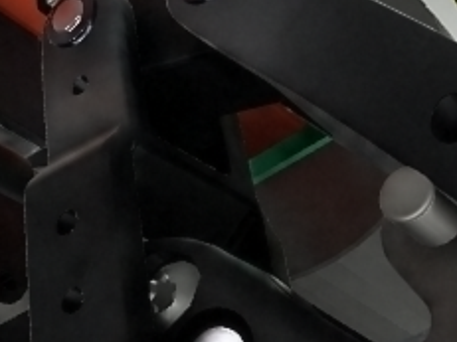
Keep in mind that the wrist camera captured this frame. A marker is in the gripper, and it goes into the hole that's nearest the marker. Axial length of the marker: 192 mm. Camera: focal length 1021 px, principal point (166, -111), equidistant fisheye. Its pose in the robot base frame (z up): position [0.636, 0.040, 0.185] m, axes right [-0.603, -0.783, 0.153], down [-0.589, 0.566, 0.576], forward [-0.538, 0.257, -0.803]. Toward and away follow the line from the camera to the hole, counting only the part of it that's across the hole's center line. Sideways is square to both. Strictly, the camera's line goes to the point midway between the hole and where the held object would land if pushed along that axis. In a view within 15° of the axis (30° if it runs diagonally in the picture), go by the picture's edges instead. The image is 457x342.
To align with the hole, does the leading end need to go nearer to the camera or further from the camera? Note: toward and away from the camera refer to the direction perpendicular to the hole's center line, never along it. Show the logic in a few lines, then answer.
Leading end at (262, 114), hole at (281, 116)
Gap along the axis ≈ 2.5 mm
Pushed straight in, it lands at (268, 119)
Its miss has a component of 7.3 px further from the camera
Scale that way ≈ 3.48 px/mm
Offset = 7.3 / 3.48 = 2.1 mm
So: Nearer
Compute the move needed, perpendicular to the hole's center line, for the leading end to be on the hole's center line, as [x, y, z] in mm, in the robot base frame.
[0.0, -2.9, 1.0]
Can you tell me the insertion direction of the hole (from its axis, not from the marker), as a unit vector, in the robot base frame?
[-1.00, 0.00, 0.00]
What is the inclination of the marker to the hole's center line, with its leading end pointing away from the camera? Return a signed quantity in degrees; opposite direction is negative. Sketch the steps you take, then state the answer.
Leading end at (262, 114)
10 mm back along its center line: (235, 95)
If it were straight, that would be at (234, 91)
The difference has a component of 2.4 px nearer to the camera
At about 3.46 px/mm, that's 2.4 / 3.46 = 0.7 mm
Its rear end leans asin(0.7 / 10) = 4° that way, so its leading end points further from the camera
So: 4
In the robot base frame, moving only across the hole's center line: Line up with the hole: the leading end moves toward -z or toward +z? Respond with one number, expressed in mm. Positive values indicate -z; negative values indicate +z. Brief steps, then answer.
Move toward the bottom of the picture ≈ -2.2 mm, along [0.00, 0.91, 0.42]
Move further from the camera ≈ -2.1 mm, along [0.00, 0.42, -0.91]
z: -2.2 × 0.42 + -2.1 × -0.91 = 1.0 mm
So: -1.0
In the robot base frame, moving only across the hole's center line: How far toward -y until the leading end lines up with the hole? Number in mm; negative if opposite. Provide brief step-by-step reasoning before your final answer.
Move toward the bottom of the picture ≈ -2.2 mm, along [0.00, 0.91, 0.42]
Move further from the camera ≈ -2.1 mm, along [0.00, 0.42, -0.91]
y: -2.2 × 0.91 + -2.1 × 0.42 = -2.9 mm
So: 2.9
